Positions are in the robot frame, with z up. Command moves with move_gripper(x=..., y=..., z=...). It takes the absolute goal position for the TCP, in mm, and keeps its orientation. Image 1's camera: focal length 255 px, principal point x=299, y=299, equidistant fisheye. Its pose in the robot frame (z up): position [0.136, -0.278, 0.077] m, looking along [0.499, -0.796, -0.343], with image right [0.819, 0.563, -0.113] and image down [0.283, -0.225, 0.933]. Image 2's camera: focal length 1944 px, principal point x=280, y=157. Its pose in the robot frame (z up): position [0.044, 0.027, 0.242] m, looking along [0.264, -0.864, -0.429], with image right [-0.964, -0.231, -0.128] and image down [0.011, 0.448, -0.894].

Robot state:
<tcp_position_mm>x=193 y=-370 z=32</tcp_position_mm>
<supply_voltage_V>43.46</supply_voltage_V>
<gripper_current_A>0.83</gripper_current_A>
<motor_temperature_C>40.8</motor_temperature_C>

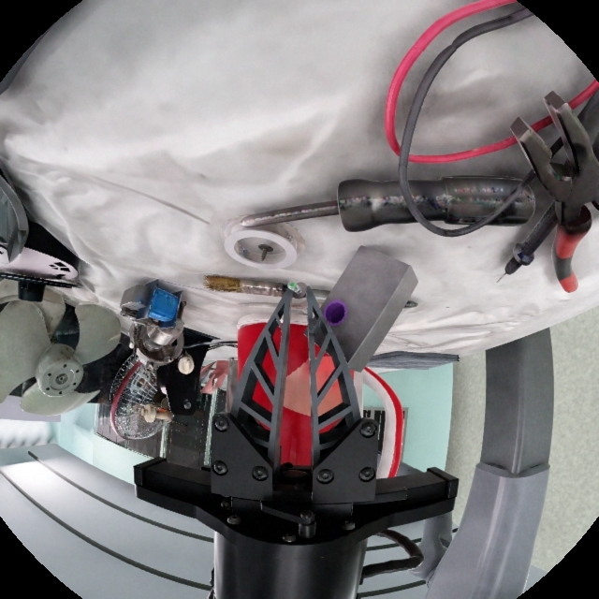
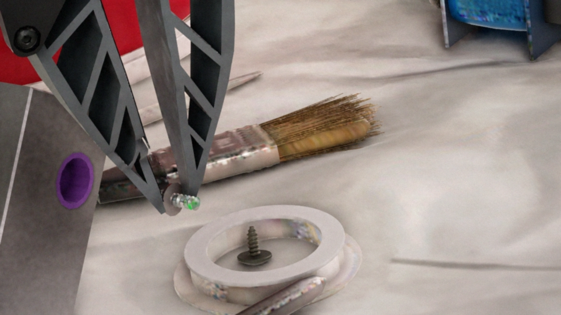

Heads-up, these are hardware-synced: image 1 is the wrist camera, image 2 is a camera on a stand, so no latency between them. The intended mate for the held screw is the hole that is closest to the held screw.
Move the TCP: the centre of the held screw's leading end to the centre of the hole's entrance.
move_gripper(x=218, y=-374, z=35)
